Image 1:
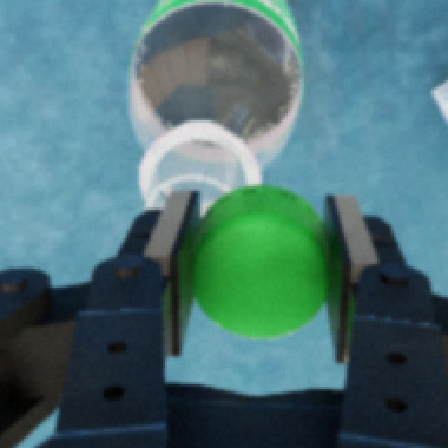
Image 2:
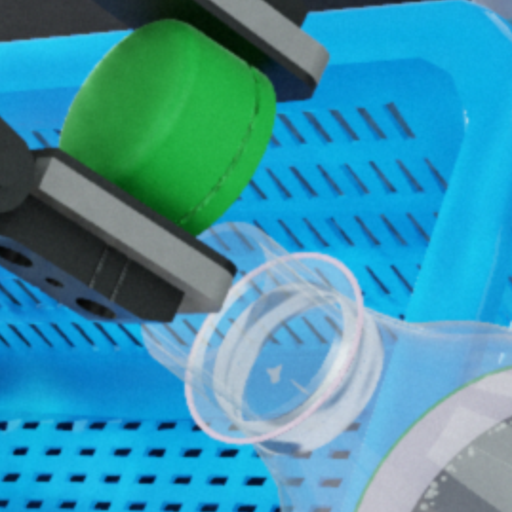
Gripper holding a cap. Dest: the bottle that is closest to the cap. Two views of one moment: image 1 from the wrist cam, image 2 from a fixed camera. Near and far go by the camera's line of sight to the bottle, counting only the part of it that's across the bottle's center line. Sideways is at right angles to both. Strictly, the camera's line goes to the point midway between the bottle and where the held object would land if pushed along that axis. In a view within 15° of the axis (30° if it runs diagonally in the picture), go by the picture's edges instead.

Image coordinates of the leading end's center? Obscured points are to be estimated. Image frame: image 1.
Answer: x=261, y=245
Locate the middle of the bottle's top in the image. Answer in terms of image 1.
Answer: x=194, y=217
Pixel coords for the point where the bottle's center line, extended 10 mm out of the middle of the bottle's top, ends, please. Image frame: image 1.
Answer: x=190, y=242
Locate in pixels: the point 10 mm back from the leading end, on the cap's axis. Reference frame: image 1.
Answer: x=260, y=266
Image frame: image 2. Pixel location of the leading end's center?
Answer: x=204, y=158
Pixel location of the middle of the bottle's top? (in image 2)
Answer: x=207, y=293
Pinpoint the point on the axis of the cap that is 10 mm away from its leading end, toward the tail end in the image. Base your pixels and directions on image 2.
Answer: x=155, y=125
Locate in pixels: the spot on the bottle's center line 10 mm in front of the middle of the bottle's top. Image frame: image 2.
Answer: x=166, y=260
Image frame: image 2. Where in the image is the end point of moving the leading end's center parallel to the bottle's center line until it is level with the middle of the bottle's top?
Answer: x=249, y=197
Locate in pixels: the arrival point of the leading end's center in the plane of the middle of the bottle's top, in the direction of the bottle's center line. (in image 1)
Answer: x=261, y=217
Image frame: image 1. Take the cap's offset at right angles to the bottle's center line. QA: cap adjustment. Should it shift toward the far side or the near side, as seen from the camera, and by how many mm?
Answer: Far side, 1.7 mm
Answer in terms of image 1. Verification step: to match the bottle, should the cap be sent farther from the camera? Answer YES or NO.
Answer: YES
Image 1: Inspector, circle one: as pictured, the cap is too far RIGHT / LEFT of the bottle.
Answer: Right
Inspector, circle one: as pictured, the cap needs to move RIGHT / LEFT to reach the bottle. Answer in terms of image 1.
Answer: Left
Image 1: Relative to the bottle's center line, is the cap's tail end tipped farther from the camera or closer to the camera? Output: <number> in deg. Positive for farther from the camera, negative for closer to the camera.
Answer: -11
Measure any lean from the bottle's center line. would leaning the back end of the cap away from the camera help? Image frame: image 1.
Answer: yes
